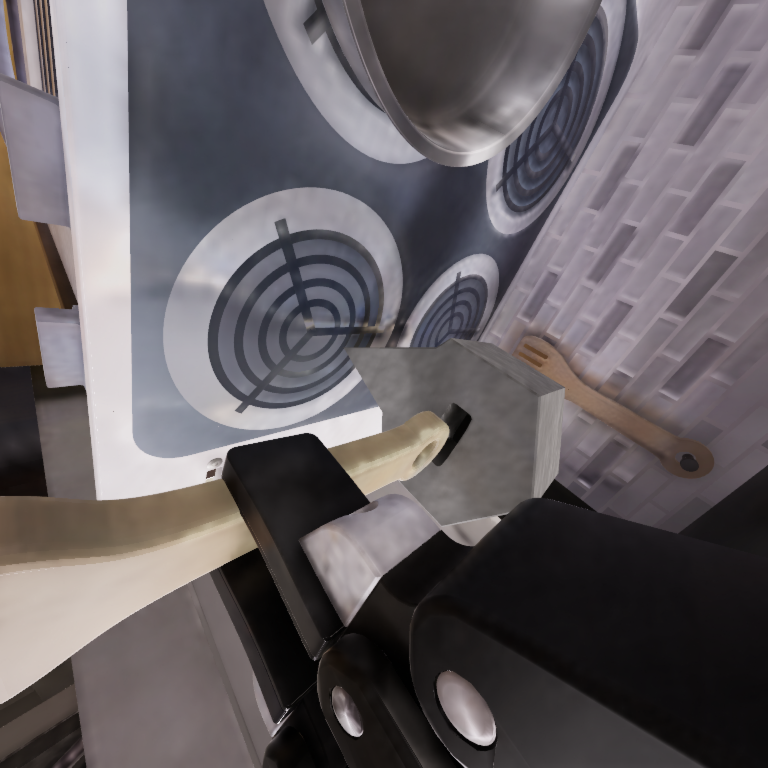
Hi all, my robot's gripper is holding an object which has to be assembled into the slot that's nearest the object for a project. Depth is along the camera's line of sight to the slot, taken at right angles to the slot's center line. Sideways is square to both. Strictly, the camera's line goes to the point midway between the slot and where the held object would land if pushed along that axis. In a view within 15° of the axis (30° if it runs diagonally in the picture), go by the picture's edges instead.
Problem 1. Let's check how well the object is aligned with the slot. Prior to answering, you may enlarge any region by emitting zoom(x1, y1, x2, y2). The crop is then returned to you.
zoom(360, 320, 530, 490)
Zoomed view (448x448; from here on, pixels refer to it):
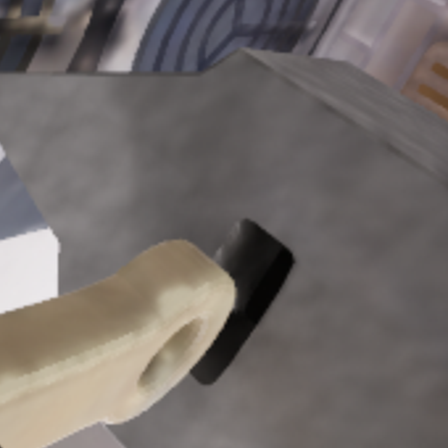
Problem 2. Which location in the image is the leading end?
[197, 313]
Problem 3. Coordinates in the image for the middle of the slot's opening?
[225, 304]
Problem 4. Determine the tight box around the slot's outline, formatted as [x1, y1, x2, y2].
[159, 211, 301, 393]
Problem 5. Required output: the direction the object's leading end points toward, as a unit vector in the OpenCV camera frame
[0.65, -0.05, 0.76]
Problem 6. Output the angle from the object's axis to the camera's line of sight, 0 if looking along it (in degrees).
33
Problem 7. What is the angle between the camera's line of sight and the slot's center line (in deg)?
30
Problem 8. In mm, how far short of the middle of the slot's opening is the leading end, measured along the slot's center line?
5.3 mm
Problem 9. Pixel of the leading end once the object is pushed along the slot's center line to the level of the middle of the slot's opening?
[213, 306]
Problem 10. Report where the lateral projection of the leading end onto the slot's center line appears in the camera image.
[209, 310]
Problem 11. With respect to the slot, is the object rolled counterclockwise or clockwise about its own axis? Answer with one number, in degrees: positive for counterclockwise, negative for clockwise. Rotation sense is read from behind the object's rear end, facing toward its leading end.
-1
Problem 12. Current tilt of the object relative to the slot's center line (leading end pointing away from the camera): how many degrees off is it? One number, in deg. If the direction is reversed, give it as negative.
-1
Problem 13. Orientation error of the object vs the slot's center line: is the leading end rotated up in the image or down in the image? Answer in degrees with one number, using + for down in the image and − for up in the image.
1
